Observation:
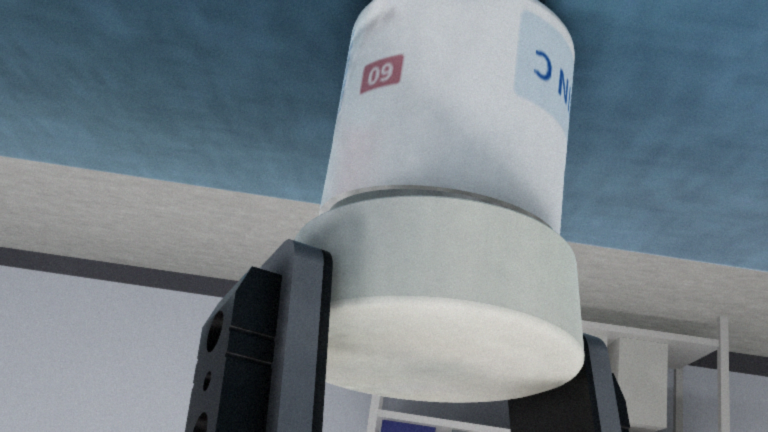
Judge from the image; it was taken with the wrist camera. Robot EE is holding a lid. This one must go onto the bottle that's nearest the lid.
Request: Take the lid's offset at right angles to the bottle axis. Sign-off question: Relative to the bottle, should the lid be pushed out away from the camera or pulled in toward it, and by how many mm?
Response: Out away from the camera, 7 mm
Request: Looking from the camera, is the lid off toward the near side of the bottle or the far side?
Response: Near side
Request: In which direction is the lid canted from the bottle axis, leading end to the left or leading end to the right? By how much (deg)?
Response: left, 3.8°
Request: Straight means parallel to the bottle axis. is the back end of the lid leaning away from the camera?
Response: no
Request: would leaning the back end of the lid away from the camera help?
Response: yes
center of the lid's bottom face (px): [432, 264]
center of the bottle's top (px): [436, 235]
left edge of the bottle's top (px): [318, 219]
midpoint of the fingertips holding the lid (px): [431, 328]
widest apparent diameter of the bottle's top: 242 px
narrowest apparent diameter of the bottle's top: 85 px
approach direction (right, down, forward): [0.15, -0.92, 0.36]
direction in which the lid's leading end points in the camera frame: [0.08, -0.88, 0.47]
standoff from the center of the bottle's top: 0.9 cm
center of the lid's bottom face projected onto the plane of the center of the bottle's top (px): [437, 222]
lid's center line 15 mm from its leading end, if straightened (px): [421, 342]
